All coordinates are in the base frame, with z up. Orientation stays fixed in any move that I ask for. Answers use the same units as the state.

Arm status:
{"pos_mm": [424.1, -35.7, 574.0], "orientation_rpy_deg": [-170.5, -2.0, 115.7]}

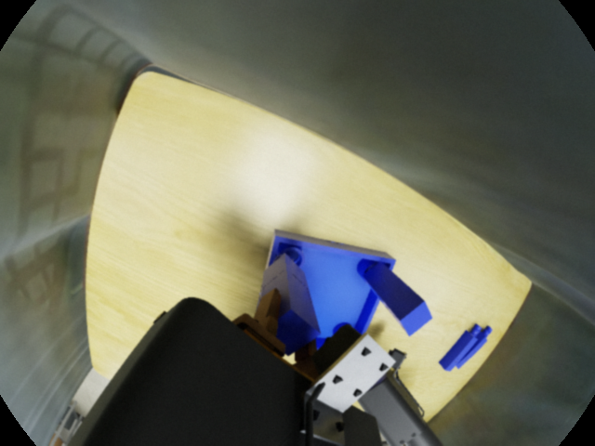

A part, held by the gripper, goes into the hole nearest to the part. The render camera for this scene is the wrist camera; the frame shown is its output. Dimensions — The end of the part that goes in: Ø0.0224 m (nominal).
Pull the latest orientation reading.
[-170.5, -2.0, 115.7]
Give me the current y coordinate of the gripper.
-35.7
